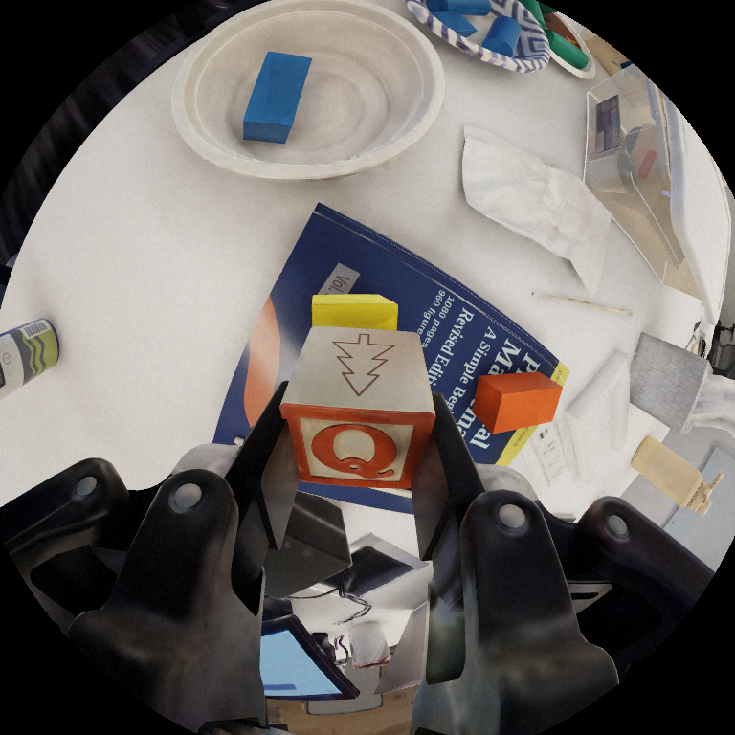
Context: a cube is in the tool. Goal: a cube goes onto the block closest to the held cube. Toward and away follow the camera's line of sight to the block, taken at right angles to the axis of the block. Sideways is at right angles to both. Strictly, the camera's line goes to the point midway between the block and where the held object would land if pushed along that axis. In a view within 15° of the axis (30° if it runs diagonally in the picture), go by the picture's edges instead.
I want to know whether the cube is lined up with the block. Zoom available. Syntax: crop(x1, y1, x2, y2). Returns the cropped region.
crop(240, 260, 470, 490)
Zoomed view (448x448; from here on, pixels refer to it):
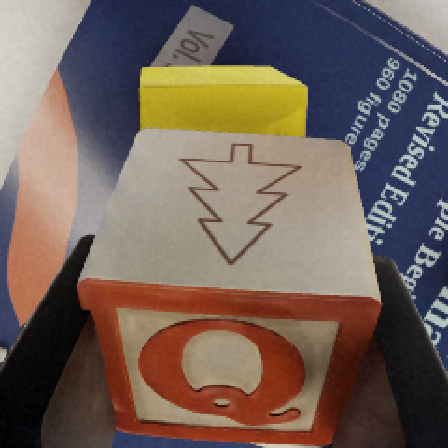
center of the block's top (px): (224, 170)
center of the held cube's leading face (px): (239, 215)
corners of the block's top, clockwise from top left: (138, 86), (309, 84), (300, 243), (144, 252)
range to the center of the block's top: 9.7 cm
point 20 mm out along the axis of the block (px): (245, 210)
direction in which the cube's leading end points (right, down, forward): [0.04, -0.60, 0.80]
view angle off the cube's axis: 38°
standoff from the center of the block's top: 16 mm
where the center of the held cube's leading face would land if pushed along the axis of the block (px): (224, 183)
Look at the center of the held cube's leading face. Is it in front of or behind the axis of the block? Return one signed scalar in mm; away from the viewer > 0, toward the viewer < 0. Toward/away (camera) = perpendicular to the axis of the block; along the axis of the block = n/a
2
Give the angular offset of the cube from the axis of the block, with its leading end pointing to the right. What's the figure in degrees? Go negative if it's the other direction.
18
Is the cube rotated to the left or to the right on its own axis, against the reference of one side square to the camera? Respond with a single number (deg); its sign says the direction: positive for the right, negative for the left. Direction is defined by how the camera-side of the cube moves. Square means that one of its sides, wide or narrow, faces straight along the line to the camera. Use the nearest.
-1
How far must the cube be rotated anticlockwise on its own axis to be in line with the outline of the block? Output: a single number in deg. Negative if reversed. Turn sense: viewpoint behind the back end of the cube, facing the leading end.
0
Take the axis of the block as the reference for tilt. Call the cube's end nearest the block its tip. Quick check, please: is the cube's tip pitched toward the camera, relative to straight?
Yes
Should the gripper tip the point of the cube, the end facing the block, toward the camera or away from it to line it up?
Away from it
